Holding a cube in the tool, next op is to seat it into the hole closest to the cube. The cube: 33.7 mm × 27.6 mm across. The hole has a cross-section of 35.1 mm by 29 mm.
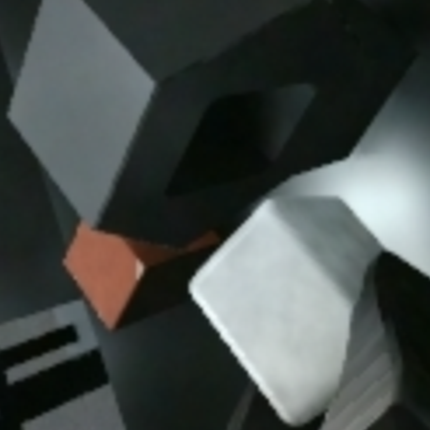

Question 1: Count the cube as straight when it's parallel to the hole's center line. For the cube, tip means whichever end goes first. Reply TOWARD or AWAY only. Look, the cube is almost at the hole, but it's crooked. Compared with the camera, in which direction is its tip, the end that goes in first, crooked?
TOWARD
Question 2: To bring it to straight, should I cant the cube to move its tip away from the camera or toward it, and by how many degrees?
Tip away from the camera, 3°
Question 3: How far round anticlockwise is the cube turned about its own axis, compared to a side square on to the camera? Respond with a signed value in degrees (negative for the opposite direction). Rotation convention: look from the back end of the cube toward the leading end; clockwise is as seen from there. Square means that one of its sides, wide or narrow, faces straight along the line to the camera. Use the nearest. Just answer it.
+24
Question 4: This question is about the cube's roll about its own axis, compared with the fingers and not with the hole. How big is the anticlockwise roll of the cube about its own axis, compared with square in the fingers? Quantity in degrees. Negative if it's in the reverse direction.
-9
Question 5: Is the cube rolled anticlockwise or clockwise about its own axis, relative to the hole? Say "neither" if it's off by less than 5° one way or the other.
Clockwise
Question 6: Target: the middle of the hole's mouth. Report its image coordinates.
x=243, y=139
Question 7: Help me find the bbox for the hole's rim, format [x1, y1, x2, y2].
[160, 80, 323, 200]
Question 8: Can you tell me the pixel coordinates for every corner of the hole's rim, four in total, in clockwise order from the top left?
x=212, y=97, x=323, y=80, x=268, y=171, x=160, y=200
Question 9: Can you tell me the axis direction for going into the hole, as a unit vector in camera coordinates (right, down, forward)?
[-0.61, -0.68, 0.40]
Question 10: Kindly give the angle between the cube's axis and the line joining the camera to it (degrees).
73°
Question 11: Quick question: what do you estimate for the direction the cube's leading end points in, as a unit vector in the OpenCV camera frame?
[-0.60, -0.72, 0.35]
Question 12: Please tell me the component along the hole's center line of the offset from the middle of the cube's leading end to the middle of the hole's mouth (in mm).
20 mm
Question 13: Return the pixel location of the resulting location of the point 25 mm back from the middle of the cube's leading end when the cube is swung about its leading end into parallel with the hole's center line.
x=342, y=326
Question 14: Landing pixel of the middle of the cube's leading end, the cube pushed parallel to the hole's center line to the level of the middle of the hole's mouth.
x=208, y=169
